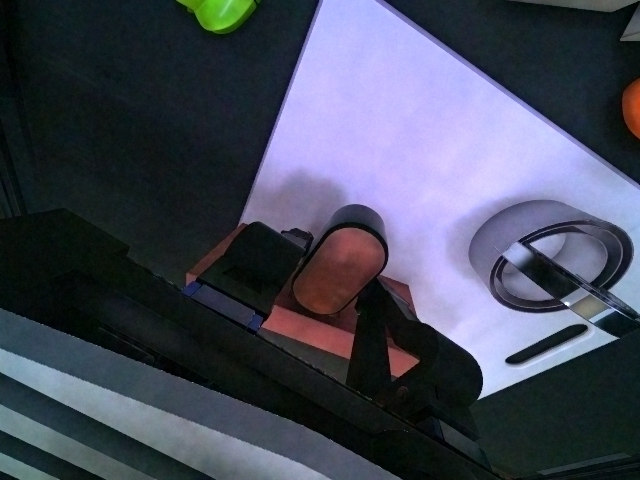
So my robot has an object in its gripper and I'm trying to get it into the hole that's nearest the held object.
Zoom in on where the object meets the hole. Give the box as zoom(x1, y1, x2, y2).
zoom(200, 170, 430, 400)
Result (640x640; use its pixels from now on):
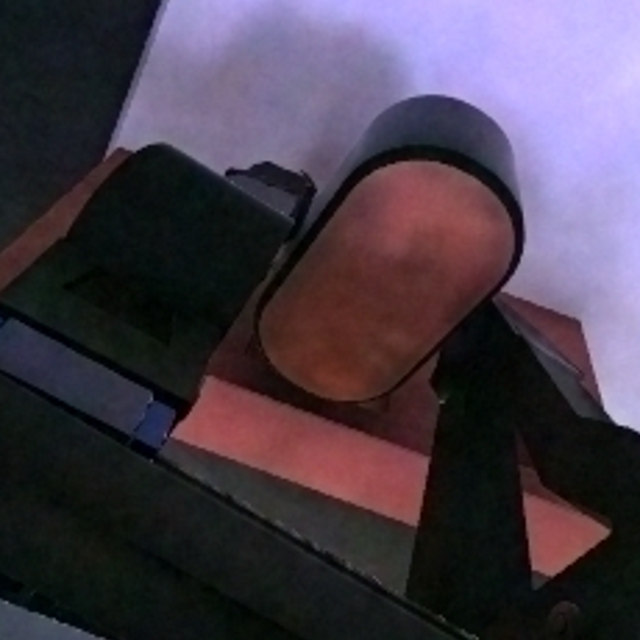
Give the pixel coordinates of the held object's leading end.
(310, 341)
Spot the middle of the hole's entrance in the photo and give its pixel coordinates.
(327, 339)
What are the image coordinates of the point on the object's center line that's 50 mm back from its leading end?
(427, 202)
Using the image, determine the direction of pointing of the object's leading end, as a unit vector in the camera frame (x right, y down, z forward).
[-0.51, 0.71, 0.48]
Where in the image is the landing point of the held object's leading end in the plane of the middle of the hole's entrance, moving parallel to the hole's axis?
(302, 359)
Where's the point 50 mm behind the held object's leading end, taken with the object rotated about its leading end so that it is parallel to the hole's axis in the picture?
(380, 181)
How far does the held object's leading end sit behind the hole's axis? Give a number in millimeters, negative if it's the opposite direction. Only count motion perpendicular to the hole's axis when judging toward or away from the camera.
-11
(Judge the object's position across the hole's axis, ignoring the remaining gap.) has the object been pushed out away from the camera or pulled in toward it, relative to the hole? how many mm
pulled in toward the camera, 11 mm
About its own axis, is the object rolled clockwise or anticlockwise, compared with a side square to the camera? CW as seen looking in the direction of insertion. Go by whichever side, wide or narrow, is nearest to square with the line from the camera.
Anticlockwise
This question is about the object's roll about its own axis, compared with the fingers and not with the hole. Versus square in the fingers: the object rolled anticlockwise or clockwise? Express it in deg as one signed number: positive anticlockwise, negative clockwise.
-1
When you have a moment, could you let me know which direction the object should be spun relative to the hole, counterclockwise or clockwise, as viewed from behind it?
Counterclockwise
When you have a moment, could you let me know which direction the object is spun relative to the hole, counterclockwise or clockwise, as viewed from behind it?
Clockwise
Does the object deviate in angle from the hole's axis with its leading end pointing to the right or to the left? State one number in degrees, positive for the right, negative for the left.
-12
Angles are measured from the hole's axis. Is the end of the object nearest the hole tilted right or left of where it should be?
left
